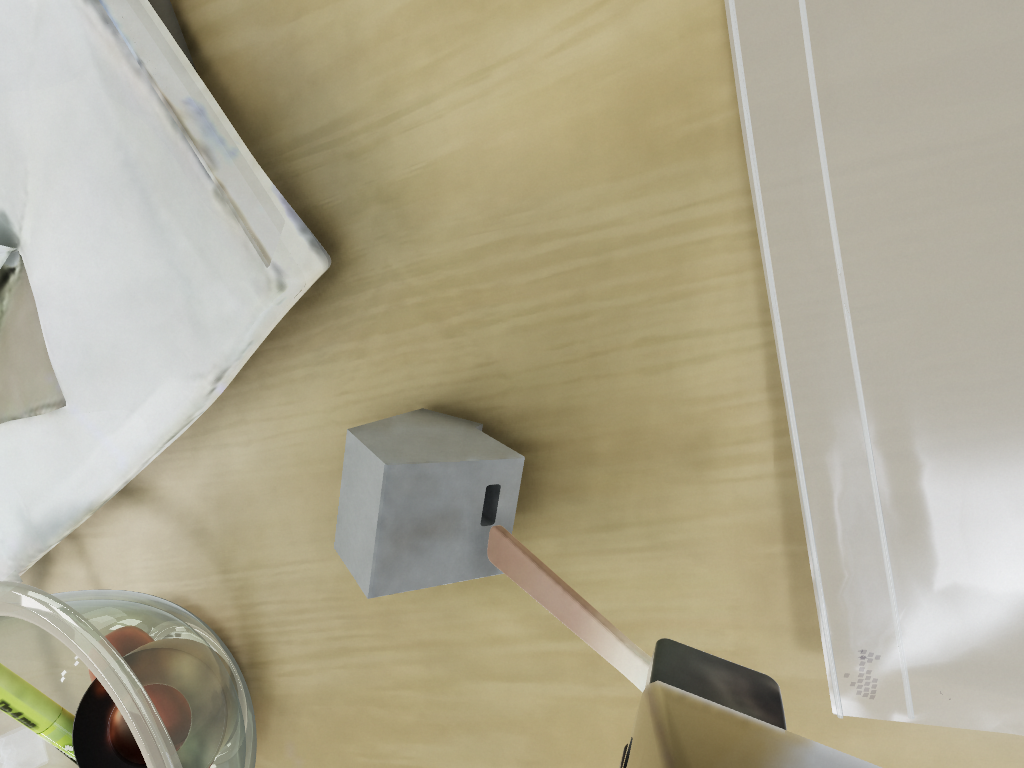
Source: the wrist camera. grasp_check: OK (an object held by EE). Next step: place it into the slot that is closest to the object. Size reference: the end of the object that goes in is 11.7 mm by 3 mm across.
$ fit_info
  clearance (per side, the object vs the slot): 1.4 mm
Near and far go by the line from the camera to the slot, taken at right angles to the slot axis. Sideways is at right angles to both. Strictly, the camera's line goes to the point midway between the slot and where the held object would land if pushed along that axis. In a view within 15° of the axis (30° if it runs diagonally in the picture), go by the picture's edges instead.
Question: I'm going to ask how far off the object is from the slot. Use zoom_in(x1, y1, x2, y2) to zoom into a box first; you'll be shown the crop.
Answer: zoom_in(400, 450, 590, 640)
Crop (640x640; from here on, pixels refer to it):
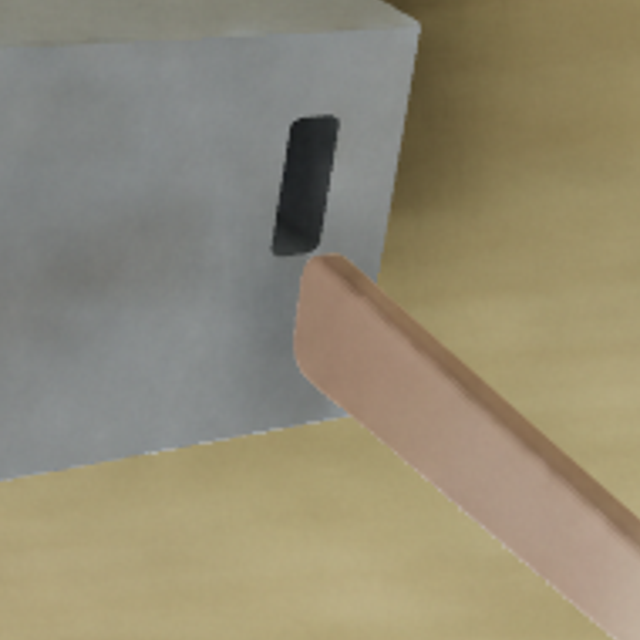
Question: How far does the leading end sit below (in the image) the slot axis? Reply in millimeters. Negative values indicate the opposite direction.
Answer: 8.1
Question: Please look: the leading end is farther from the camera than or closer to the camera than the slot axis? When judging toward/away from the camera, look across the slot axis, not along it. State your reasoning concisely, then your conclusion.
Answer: Leading end at [308, 302], slot at [305, 186]
Gap along the axis ≈ 14.7 mm
Pushed straight in, it lands at [228, 234]
Its miss has a component of 31.0 px closer to the camera
Scale that way ≈ 7.97 px/mm
Offset = 31.0 / 7.97 = 3.9 mm
Final answer: Closer
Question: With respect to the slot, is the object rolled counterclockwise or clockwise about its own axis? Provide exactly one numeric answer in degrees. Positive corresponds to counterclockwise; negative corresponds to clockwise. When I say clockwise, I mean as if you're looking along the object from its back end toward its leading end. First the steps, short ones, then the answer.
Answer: Across its leading end, its midline runs from [301, 358] to [315, 247]
Matched to the slot, that would run from [299, 358] to [317, 246]
So it's rolled about 2° counterclockwise
Final answer: 2
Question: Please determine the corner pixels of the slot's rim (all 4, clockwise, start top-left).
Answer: [291, 118], [341, 114], [318, 252], [269, 258]
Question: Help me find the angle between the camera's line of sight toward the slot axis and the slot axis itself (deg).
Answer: 41 degrees
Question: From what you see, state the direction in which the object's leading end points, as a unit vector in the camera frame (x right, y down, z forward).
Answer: [-0.54, -0.23, 0.81]
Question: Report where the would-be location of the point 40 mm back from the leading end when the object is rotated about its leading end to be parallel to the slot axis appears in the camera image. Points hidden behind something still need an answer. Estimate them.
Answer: [593, 548]
